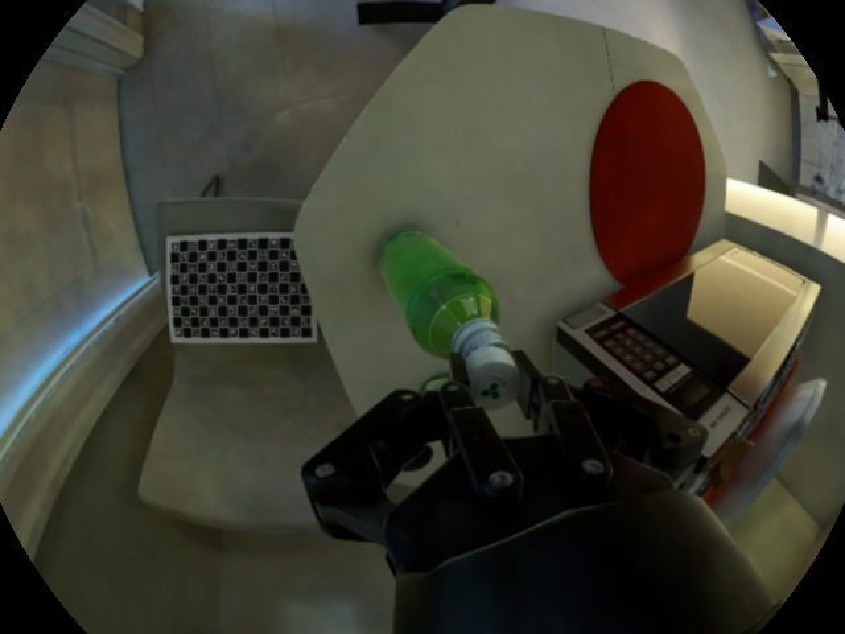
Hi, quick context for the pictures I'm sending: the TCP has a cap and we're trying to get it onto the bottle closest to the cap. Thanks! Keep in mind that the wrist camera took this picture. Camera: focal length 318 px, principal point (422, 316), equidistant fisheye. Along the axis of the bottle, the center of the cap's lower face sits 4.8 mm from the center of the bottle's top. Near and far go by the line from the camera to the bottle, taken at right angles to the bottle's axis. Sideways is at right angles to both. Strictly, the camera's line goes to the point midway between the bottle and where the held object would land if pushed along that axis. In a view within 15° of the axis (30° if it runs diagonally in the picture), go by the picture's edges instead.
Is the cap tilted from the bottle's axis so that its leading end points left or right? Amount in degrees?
right, 9°
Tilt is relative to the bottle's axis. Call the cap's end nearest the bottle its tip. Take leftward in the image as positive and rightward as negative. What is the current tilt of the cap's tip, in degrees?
-9°
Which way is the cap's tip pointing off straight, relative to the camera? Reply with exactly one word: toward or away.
away
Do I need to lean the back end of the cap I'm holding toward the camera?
No.
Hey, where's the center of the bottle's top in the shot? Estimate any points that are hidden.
(491, 361)
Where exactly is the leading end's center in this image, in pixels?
(487, 370)
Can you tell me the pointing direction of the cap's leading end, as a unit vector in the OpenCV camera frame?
[0.02, -0.34, 0.94]
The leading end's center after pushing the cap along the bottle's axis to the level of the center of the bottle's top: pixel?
(483, 365)
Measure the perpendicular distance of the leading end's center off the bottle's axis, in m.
0.005 m
